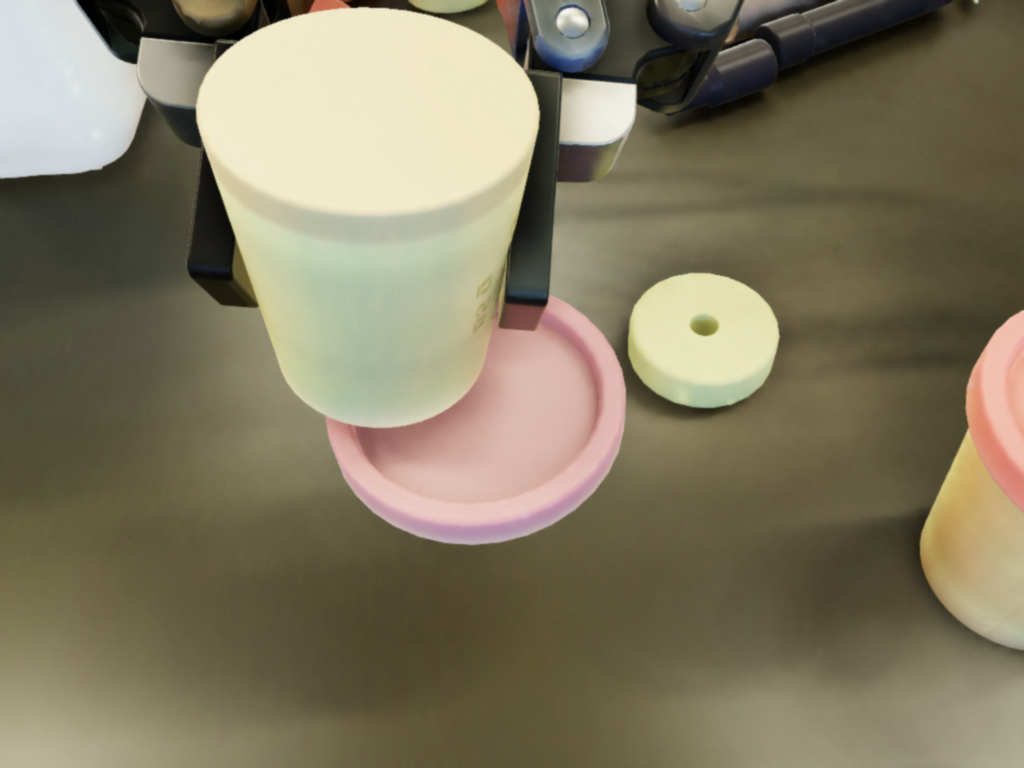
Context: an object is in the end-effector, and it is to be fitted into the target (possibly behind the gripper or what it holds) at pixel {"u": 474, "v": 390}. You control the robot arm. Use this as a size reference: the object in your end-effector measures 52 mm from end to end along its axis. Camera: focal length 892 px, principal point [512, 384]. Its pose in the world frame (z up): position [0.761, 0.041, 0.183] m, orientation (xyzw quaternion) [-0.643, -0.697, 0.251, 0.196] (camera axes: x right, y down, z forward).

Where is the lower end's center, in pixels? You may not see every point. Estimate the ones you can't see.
[383, 344]

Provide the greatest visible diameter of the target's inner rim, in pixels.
253 px

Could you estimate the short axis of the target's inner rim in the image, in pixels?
203 px

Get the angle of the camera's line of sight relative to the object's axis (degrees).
39.7 degrees

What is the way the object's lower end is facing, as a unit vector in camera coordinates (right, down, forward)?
[-0.08, 0.60, 0.79]

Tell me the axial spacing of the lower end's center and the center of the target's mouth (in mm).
4 mm

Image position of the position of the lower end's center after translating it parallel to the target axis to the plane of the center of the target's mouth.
[387, 359]

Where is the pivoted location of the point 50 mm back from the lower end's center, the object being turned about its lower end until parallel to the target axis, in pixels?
[323, 112]

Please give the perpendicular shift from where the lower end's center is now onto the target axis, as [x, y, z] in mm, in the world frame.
[6.2, 17.2, 0.0]

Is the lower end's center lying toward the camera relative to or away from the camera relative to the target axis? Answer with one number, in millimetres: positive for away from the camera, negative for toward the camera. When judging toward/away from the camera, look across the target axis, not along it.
11

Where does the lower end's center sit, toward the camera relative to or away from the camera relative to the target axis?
Away

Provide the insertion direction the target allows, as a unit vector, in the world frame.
[0.00, 0.00, -1.00]

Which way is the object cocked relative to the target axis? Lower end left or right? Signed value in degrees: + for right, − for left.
-7.6

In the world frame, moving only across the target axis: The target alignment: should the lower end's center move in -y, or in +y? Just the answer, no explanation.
+y
